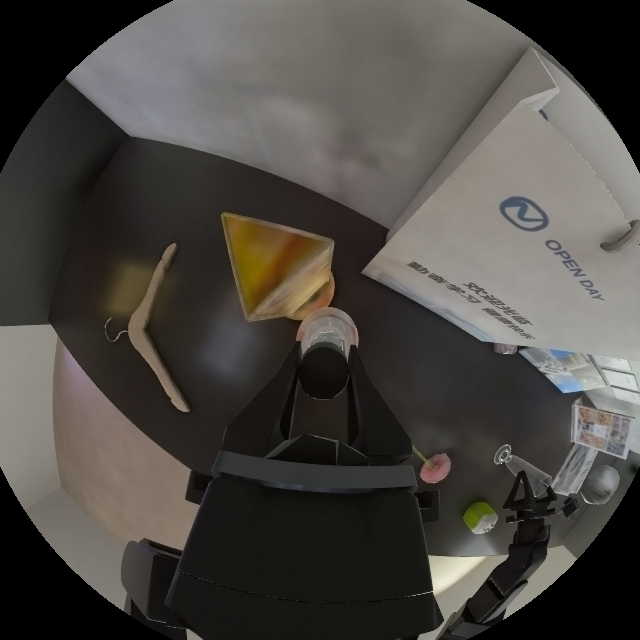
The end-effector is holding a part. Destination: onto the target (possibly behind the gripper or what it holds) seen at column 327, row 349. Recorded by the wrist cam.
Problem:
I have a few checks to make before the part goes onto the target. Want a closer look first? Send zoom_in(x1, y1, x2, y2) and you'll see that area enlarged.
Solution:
zoom_in(260, 300, 370, 410)
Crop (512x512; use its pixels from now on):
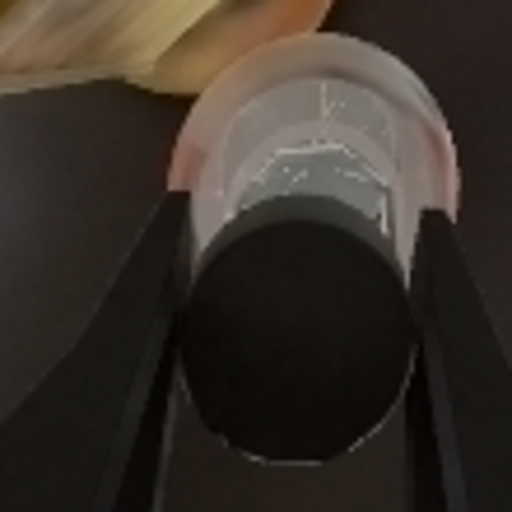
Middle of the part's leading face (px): [297, 312]
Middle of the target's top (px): [316, 230]
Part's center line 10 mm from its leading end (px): [296, 335]
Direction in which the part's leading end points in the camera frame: [0.03, -0.11, 0.99]
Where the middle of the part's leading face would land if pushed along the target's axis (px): [298, 272]
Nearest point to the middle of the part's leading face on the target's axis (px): [319, 262]
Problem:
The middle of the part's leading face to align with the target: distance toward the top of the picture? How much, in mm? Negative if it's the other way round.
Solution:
+7
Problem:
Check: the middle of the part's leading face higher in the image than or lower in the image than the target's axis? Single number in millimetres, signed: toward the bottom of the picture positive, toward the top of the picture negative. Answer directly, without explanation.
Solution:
+7
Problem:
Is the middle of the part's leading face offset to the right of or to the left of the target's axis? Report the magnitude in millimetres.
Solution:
3 mm left
